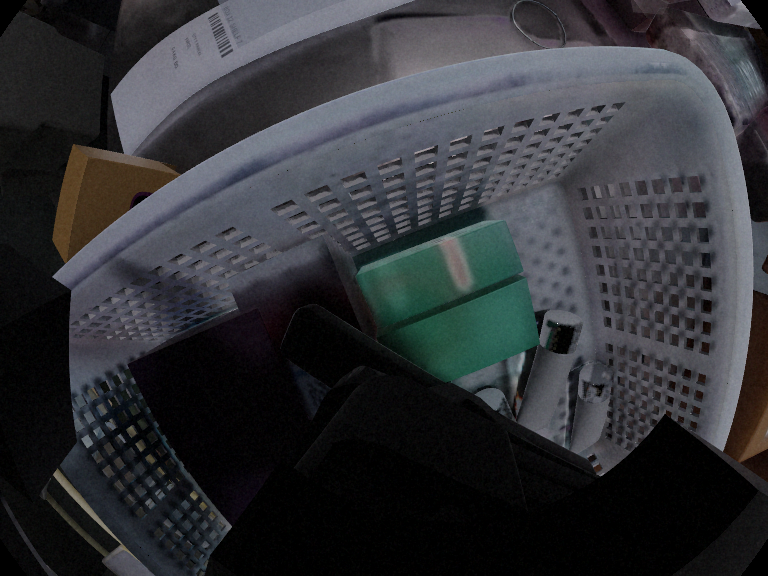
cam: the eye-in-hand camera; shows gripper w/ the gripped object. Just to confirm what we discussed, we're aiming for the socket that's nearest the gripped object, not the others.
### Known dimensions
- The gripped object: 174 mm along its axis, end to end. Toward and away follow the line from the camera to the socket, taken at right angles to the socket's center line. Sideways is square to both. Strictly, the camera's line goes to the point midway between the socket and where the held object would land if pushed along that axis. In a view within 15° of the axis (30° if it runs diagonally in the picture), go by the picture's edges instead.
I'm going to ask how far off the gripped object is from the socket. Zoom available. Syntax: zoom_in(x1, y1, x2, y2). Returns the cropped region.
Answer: zoom_in(10, 70, 390, 450)
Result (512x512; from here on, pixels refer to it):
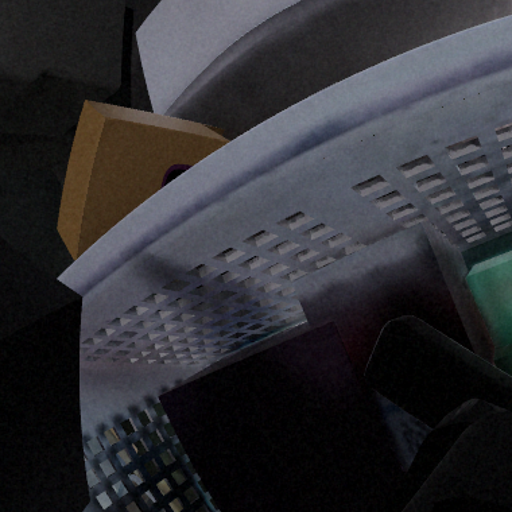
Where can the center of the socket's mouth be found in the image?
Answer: (177, 197)
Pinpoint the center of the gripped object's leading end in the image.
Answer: (381, 345)
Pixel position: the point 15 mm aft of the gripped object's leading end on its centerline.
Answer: (422, 372)
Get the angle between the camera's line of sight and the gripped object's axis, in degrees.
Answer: 71
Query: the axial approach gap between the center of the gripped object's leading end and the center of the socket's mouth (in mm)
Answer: 119
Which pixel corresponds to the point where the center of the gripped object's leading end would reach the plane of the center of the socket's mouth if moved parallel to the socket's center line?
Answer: (175, 190)
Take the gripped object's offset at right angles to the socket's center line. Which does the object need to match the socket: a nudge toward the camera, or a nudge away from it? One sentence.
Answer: It needs a nudge away from the camera.
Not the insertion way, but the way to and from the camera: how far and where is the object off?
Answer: 3 mm too close to the camera
